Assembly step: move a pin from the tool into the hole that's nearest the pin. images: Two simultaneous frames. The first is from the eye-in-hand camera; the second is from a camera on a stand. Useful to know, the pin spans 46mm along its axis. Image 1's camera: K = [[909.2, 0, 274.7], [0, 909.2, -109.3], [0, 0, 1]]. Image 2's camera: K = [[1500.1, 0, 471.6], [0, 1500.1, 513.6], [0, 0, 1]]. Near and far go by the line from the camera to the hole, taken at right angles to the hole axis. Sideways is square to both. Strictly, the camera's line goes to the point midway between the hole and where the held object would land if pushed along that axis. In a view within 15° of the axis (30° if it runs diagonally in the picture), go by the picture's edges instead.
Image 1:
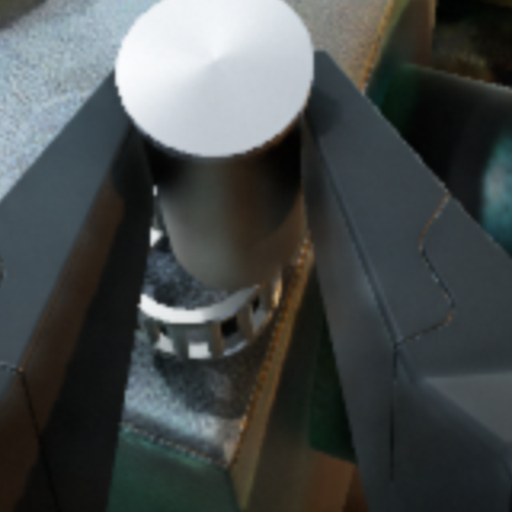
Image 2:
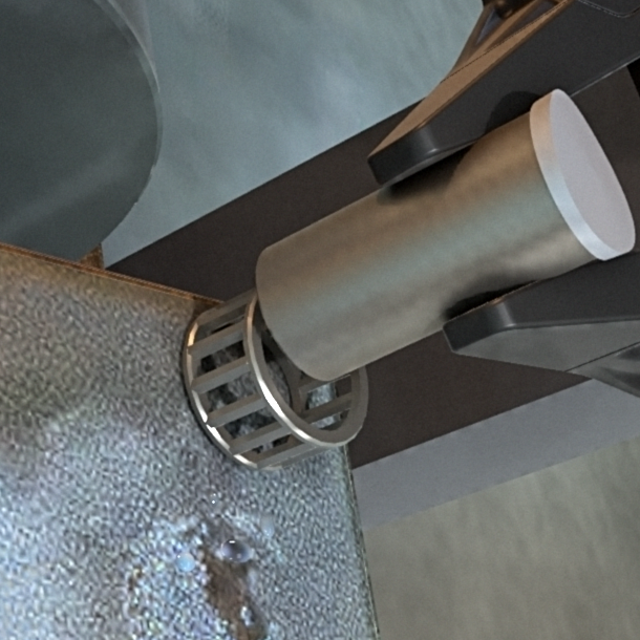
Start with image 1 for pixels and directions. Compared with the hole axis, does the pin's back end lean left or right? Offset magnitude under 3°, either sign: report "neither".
neither
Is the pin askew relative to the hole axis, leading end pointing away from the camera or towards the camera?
away
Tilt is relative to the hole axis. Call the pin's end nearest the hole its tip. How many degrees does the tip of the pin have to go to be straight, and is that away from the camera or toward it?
8°, toward the camera
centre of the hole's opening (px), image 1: (193, 240)
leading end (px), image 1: (235, 222)
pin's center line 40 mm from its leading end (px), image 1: (218, 87)
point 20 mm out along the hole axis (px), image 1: (177, 166)
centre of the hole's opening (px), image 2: (312, 360)
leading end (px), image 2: (298, 314)
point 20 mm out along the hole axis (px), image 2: (425, 311)
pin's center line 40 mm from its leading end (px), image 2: (552, 190)
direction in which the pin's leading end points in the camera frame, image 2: [-0.84, 0.33, 0.42]
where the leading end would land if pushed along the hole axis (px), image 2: (287, 319)
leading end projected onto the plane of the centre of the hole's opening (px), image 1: (236, 228)
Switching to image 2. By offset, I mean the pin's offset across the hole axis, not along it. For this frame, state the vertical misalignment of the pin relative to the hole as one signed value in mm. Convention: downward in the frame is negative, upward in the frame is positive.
+6.5 mm
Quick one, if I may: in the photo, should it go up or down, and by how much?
Down, 6.5 mm
